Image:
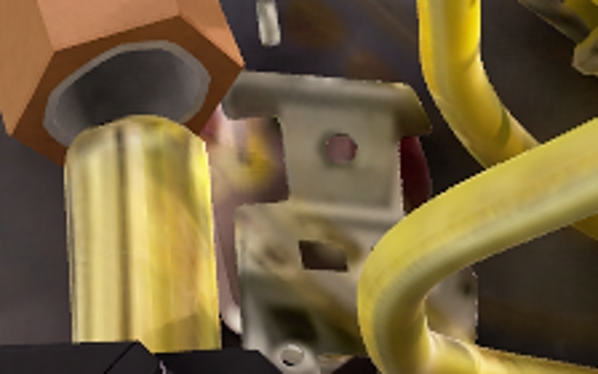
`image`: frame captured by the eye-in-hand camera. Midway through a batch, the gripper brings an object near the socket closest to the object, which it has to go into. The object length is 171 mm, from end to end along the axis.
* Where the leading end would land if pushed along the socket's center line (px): (125, 100)
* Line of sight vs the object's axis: 70°
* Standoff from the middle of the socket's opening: 3.9 mm
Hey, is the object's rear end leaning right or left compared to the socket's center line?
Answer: Left
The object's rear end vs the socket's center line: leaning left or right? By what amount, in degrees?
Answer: Left, 15°
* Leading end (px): (133, 123)
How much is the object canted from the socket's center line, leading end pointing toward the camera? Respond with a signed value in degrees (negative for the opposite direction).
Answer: 16
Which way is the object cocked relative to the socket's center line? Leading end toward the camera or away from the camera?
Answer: Toward
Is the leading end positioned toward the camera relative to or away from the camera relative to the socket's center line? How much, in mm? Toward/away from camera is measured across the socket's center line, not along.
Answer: Toward, 0.4 mm
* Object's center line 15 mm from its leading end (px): (140, 236)
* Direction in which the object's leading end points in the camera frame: [-0.05, -0.98, 0.18]
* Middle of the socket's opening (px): (127, 102)
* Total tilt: 22°
